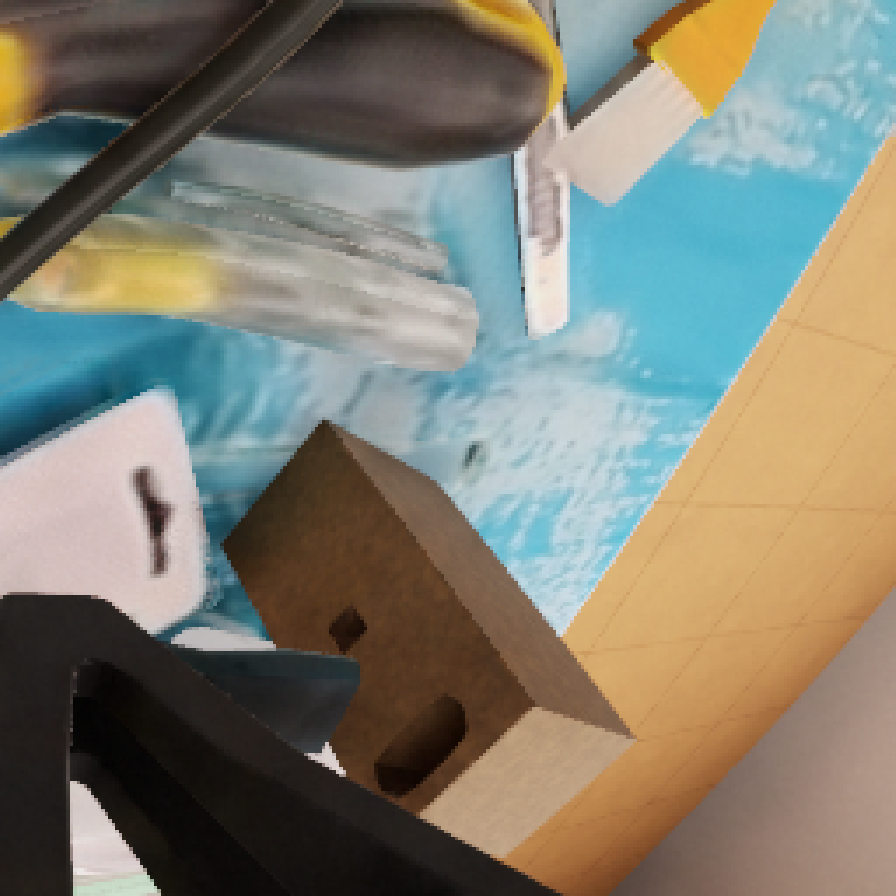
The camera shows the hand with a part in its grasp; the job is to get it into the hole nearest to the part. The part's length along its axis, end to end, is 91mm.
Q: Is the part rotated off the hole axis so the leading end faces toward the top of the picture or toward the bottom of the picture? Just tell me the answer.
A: up
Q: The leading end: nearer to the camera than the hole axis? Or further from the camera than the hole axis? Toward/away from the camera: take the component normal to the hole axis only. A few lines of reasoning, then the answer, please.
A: Leading end at (337, 707), hole at (420, 747)
Gap along the axis ≈ 24.5 mm
Pushed straight in, it lands at (436, 731)
Its miss has a component of 11.6 px nearer to the camera
Scale that way ≈ 4.87 px/mm
Offset = 11.6 / 4.87 = 2.4 mm
=> nearer
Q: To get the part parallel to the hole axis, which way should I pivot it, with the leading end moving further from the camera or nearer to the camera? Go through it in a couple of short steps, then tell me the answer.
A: Leading end at (337, 707)
10 mm back along its center line: (274, 697)
If it were straight, that would be at (288, 695)
The difference has a component of 16.2 px further from the camera
At about 5.05 px/mm, that's 16.2 / 5.05 = 3.2 mm
Its rear end leans asin(3.2 / 10) = 19° that way, so its leading end points nearer to the camera
=> further
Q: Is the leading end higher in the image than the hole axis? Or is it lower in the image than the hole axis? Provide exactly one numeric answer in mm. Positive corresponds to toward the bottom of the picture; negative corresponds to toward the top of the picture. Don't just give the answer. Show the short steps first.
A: Leading end at (337, 707), hole at (420, 747)
Gap along the axis ≈ 24.5 mm
Pushed straight in, it lands at (436, 731)
Its miss has a component of 19.6 px toward the top of the picture
Scale that way ≈ 6.11 px/mm
Offset = 19.6 / 6.11 = 3.2 mm
=> -3.2
